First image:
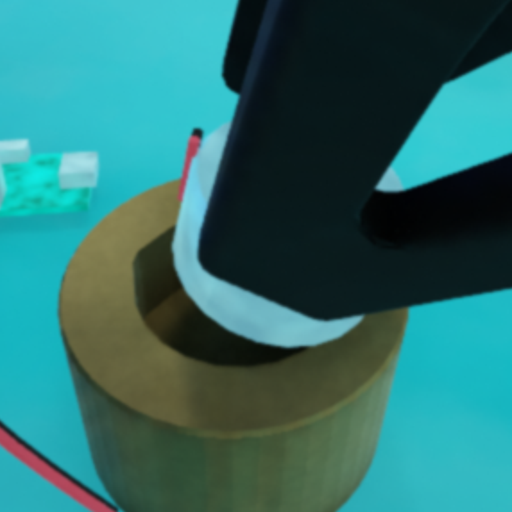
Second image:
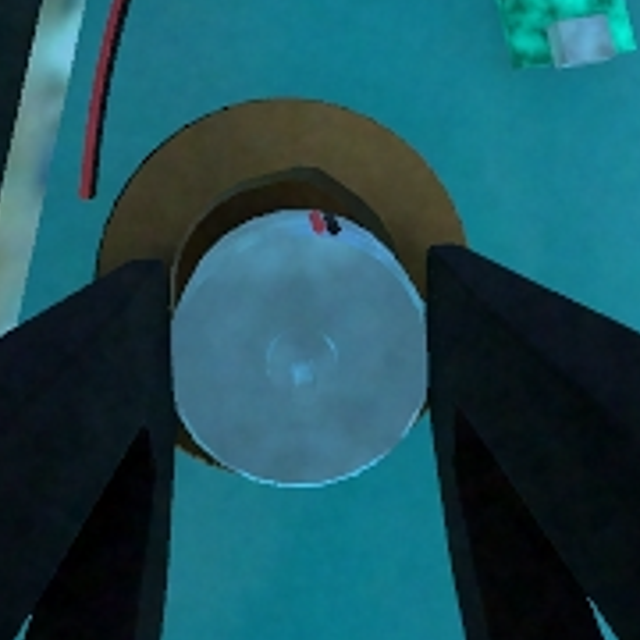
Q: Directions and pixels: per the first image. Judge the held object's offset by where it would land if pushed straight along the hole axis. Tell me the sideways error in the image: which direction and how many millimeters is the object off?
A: Right, 4.4 mm

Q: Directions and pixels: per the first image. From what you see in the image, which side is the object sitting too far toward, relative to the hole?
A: The right

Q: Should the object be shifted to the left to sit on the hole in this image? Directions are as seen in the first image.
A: Yes

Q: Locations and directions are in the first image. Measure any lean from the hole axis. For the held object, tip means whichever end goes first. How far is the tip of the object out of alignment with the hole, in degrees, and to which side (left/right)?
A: 11.9 degrees, left

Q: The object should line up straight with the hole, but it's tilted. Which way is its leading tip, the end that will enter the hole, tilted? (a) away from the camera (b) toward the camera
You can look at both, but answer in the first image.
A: a

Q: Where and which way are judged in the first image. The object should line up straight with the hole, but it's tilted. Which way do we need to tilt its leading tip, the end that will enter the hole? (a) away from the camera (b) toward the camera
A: b
